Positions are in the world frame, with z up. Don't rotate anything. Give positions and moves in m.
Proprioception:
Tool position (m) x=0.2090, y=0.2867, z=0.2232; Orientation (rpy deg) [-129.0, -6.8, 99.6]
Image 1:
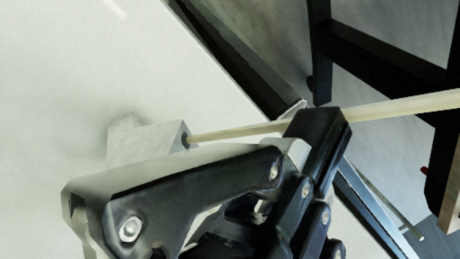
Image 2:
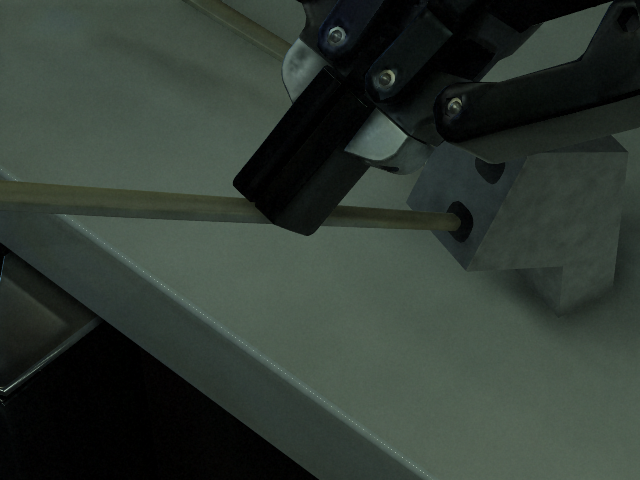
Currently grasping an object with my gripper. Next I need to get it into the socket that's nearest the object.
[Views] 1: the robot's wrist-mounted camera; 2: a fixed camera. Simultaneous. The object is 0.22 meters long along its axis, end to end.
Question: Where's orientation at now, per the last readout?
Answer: [-129.0, -6.8, 99.6]
